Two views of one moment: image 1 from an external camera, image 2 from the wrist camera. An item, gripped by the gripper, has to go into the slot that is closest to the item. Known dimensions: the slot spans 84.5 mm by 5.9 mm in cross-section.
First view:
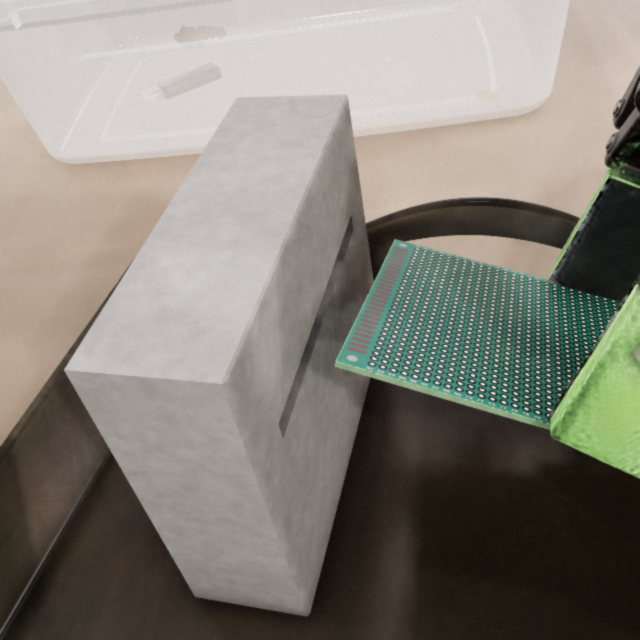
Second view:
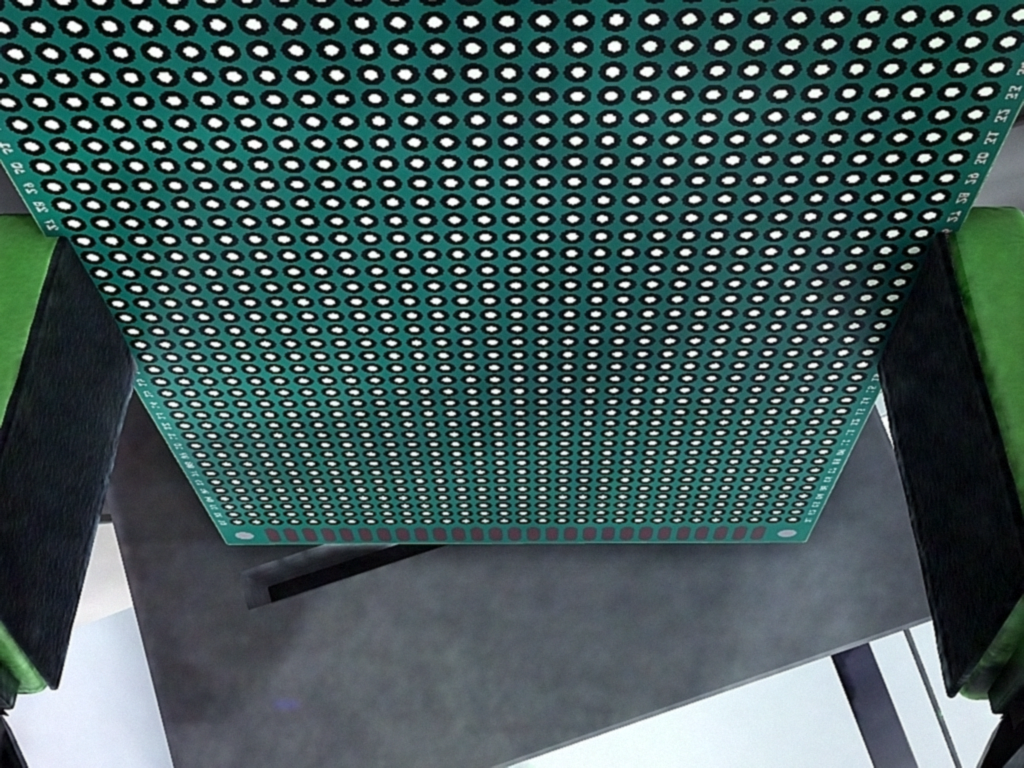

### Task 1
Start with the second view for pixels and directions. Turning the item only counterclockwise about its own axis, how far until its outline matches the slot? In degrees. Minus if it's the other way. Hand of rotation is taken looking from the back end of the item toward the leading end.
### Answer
18
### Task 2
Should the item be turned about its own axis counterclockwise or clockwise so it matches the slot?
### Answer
counterclockwise
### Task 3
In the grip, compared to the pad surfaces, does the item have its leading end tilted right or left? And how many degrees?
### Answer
0°
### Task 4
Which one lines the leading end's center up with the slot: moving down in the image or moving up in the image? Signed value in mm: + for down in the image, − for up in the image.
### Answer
-7
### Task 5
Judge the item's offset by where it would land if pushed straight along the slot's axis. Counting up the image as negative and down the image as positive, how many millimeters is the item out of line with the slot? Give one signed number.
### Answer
+7 mm
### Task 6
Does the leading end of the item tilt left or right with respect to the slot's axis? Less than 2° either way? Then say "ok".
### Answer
ok
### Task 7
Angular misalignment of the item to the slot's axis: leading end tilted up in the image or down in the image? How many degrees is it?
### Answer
down, 15°
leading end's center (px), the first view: (369, 292)
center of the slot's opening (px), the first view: (321, 312)
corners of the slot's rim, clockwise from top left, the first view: (351, 214), (353, 229), (282, 439), (278, 424)
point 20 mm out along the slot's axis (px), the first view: (391, 316)
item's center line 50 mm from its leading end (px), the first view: (551, 342)
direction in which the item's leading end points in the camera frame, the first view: [-0.95, -0.27, 0.14]
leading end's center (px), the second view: (515, 538)
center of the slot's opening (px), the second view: (513, 503)
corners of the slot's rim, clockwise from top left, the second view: (237, 572), (766, 400), (780, 435), (248, 610)
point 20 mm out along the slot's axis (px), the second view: (512, 479)
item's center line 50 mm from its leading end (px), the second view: (506, 354)
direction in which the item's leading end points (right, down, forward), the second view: [0.02, 0.49, 0.87]
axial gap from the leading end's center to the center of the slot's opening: 14 mm
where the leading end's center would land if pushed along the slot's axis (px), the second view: (515, 551)
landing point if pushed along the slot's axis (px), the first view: (319, 289)
